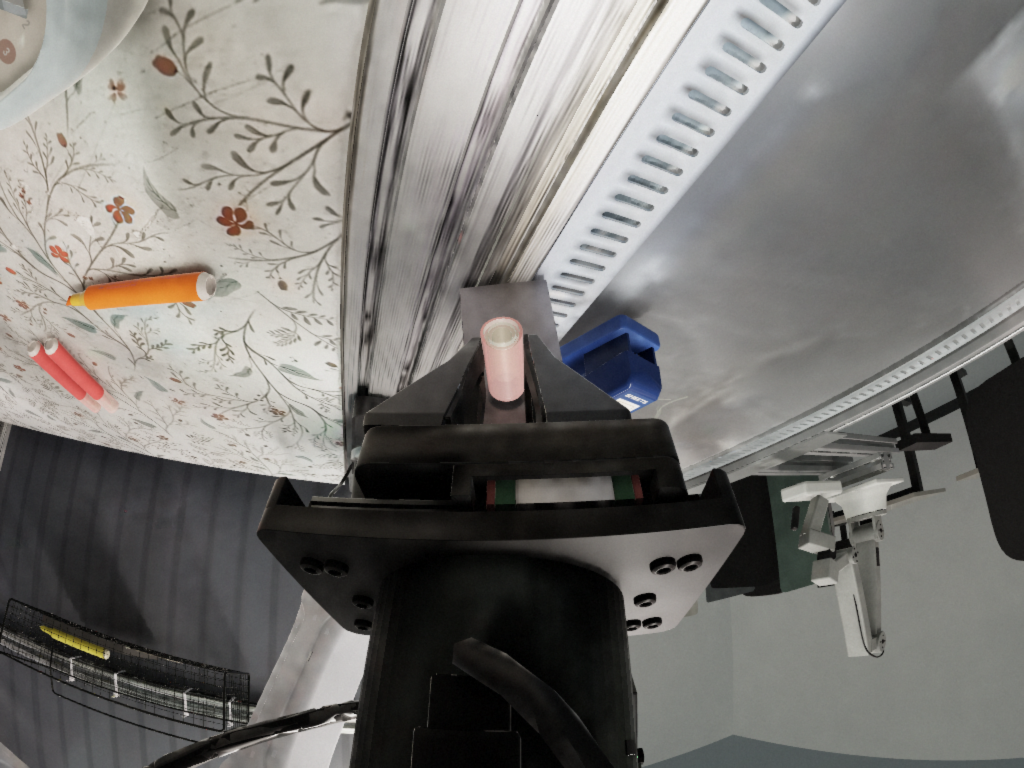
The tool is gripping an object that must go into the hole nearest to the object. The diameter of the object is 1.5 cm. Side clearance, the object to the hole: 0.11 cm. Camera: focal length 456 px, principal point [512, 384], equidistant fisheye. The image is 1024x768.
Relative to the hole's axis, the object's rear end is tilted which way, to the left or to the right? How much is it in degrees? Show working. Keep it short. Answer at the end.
Leading end at [506, 385]
30 mm back along its center line: [502, 341]
If it were straight, that would be at [504, 349]
The difference has a component of 1.9 px to the left
At about 2.84 px/mm, that's 1.9 / 2.84 = 0.7 mm
Its rear end leans asin(0.7 / 30) = 1° that way, so its leading end points to the right
So: 1° left
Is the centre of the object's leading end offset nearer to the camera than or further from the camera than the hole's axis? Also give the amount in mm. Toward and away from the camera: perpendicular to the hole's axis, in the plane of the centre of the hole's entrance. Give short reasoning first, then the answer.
Leading end at [506, 385], hole at [506, 391]
Gap along the axis ≈ 4.9 mm
Pushed straight in, it lands at [506, 390]
Its miss has a component of 0.5 px further from the camera
Scale that way ≈ 2.18 px/mm
Offset = 0.5 / 2.18 = 0.2 mm
So: 0.2 mm further
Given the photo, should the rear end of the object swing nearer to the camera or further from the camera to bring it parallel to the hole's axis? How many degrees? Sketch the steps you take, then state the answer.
If it were straight, the object would be seen about 25° from end-on
It's seen about 32° from end-on
Its rear end leans 32 - 25 = 7° further from the camera, so its leading end points nearer to the camera
So: 7° nearer
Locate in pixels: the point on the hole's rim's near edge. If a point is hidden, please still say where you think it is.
[507, 410]
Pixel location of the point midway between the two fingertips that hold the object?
[504, 350]
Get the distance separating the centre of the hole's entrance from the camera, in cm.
19.1 cm
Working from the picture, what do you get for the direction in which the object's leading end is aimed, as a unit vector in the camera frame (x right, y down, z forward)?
[0.04, 0.53, 0.85]
